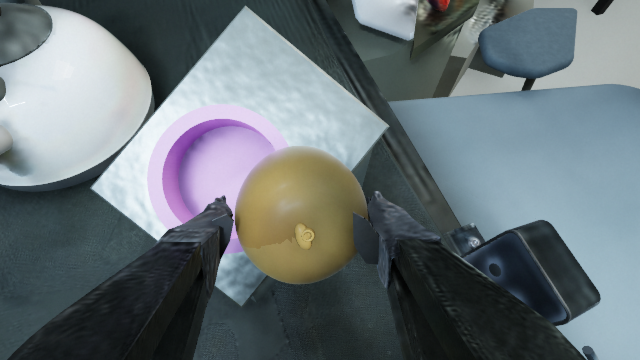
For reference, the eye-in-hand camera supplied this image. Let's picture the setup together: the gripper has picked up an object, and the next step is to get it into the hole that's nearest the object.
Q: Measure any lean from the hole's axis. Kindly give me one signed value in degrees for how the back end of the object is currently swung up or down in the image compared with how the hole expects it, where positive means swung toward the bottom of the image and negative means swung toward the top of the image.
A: +12°
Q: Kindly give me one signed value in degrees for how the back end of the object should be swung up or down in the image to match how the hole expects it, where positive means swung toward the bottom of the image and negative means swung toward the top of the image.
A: -12°
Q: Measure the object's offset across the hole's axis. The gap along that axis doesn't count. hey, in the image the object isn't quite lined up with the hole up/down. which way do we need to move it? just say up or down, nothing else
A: up
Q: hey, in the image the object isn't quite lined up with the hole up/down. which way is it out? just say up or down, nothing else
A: down
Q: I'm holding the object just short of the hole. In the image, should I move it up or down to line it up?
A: up
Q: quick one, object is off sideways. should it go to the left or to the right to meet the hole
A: to the left
